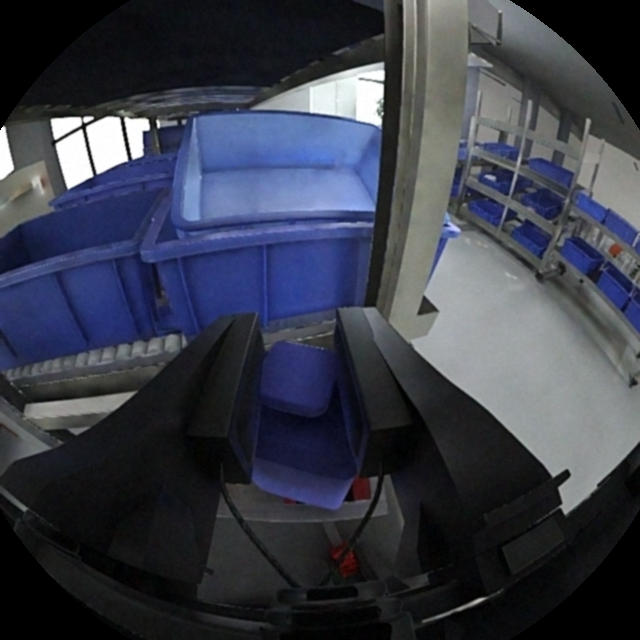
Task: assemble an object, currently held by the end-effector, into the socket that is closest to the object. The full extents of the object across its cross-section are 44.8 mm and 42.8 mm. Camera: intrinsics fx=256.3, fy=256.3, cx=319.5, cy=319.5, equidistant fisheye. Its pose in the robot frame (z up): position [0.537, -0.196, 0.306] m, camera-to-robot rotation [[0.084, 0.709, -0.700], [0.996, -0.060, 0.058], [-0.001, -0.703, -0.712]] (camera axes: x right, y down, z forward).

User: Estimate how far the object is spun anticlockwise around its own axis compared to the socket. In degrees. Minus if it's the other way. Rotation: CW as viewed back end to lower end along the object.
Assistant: -17

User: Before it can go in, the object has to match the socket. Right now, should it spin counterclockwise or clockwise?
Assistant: counterclockwise

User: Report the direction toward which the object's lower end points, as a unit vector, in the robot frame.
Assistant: [0.09, -0.01, -1.00]

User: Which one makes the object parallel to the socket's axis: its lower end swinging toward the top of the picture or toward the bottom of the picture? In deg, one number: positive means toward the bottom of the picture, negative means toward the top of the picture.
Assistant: -5

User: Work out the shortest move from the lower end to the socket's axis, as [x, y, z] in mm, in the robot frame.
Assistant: [-0.5, 9.6, 0.0]

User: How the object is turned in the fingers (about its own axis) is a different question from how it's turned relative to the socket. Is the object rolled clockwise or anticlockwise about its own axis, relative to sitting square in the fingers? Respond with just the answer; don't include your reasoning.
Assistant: Clockwise

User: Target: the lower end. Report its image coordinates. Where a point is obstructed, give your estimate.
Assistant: [308, 465]

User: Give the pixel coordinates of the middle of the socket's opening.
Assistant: [325, 465]

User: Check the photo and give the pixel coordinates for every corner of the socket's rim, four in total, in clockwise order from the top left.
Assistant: [284, 430], [362, 426], [371, 499], [283, 504]

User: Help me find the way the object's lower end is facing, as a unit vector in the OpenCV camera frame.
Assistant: [0.00, 0.76, 0.64]

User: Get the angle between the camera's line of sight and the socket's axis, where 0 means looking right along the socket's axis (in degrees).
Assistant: 12

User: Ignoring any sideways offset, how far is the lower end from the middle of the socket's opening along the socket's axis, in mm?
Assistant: Can't tell exactly when looking along the axis: probably 0 to 10 mm. A side view would help.

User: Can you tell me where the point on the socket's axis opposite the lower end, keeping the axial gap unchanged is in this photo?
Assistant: [325, 463]

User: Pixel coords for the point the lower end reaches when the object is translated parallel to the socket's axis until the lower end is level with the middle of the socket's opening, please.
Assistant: [308, 467]
